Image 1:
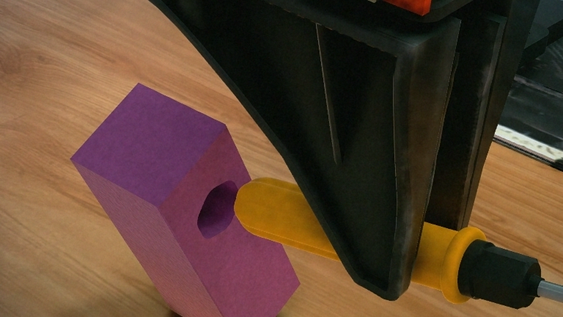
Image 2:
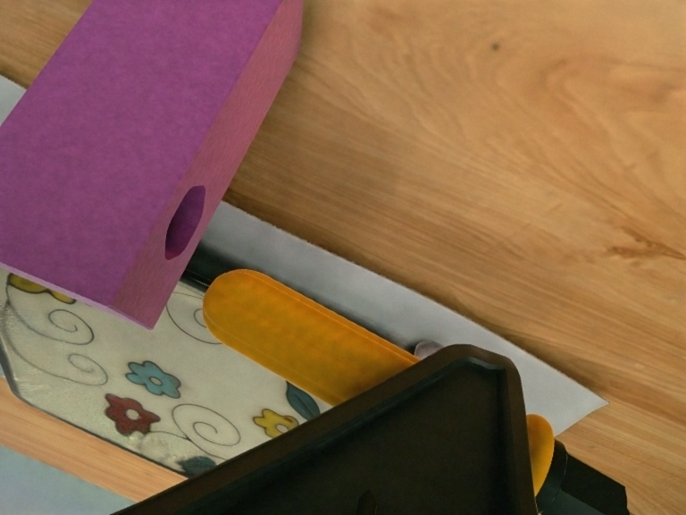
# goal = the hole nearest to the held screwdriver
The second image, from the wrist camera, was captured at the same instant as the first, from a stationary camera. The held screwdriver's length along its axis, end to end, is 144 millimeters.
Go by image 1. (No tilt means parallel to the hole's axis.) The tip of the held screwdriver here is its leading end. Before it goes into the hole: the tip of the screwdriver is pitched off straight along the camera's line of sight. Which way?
Away from the lens

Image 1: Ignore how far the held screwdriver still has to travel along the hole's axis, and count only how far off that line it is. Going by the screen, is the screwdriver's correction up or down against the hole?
The correction is down on the screen.

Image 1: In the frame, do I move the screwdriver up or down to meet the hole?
down

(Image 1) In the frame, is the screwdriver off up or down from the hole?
up

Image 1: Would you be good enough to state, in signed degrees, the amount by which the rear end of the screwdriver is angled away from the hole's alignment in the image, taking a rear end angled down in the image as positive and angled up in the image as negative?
-9°

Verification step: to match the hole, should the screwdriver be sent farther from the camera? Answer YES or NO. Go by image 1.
YES

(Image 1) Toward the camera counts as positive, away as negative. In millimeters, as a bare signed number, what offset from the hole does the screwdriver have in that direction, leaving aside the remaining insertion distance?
10.8

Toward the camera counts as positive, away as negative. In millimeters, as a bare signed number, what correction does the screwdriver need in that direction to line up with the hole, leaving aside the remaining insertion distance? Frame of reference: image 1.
-10.8
